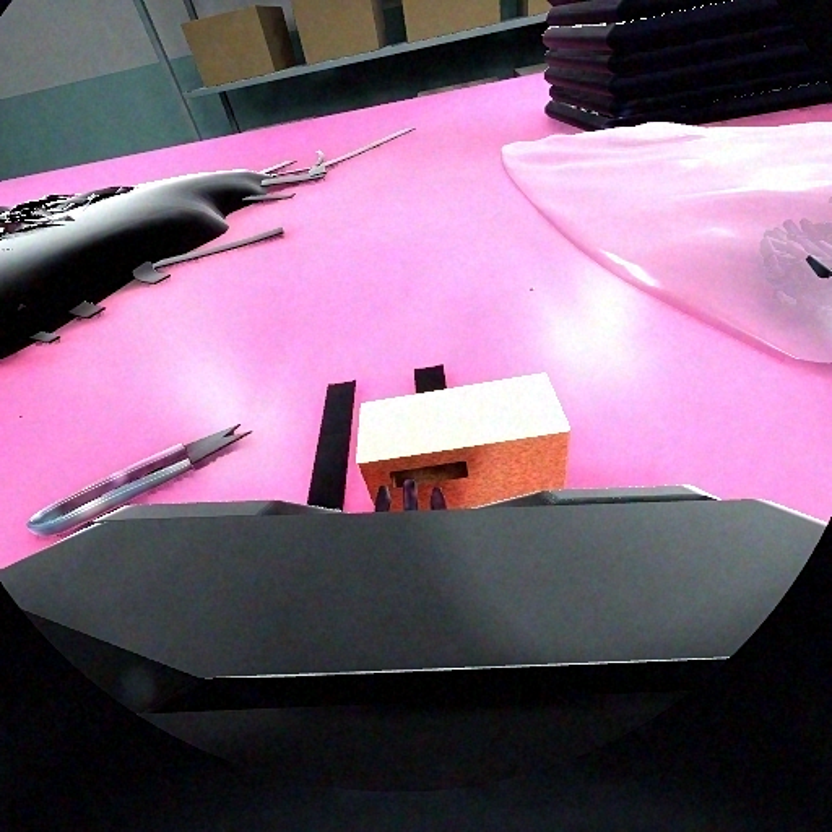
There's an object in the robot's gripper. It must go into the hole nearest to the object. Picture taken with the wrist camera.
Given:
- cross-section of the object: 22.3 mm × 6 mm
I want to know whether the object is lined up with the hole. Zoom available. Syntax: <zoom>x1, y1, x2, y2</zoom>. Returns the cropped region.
<zoom>340, 410, 530, 600</zoom>
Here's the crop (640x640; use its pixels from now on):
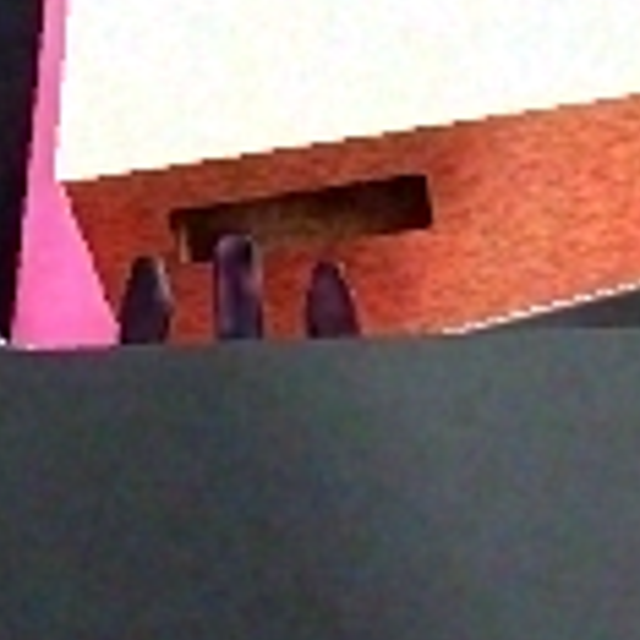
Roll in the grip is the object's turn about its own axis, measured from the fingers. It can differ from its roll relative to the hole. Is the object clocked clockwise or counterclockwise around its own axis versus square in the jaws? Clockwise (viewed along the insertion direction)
clockwise
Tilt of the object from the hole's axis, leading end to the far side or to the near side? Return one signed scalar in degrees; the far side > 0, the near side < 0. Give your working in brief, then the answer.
If it were straight, the object would be seen about 50° from end-on
It's seen about 51° from end-on
Its rear end leans 51 - 50 = 1° to the far side, so its leading end points to the near side
So: -1
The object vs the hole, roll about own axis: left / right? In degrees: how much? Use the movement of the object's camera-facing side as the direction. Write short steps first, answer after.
Across its leading end, its midline runs from [213, 245] to [259, 246]
Matched to the hole, that would run from [214, 249] to [258, 242]
So it's rolled about 15° right
So: right, 15°
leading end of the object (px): [236, 245]
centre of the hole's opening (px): [301, 219]
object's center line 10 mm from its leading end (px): [239, 336]
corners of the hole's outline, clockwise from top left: [165, 211], [425, 172], [434, 227], [183, 265]
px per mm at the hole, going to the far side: 7.0
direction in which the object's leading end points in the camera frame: [-0.04, -0.68, 0.74]
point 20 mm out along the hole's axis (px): [316, 401]
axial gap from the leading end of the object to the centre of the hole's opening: 2.9 mm
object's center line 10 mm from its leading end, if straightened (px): [239, 334]
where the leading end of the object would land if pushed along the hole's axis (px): [235, 221]
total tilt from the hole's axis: 1°
